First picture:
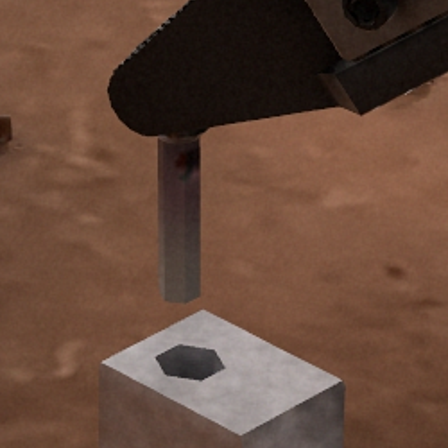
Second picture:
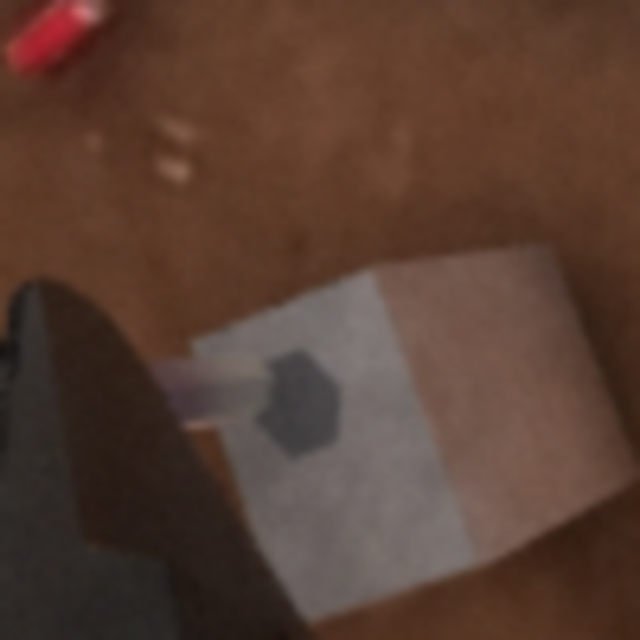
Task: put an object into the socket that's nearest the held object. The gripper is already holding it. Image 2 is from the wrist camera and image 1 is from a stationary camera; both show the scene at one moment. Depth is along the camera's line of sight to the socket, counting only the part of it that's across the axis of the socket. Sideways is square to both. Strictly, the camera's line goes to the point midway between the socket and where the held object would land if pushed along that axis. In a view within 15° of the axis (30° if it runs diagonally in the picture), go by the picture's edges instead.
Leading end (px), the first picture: (179, 293)
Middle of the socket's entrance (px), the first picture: (190, 362)
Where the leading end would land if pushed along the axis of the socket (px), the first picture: (178, 354)
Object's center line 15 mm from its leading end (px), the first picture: (178, 168)
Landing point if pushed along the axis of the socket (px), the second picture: (291, 375)
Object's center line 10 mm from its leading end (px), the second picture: (176, 395)
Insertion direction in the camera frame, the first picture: [-0.03, 0.88, 0.47]
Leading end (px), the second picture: (245, 386)

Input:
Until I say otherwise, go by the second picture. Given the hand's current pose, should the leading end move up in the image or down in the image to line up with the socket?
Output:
Down
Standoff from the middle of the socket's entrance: 7.6 mm
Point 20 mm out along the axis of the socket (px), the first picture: (193, 200)
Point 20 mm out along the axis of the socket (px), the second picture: (166, 439)
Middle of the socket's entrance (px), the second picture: (297, 403)

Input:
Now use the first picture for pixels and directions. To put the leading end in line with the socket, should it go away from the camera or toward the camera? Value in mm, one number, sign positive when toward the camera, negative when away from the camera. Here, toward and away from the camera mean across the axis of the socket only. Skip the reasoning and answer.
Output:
1.6

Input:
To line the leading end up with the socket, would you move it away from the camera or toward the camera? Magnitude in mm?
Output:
Toward, 1.6 mm
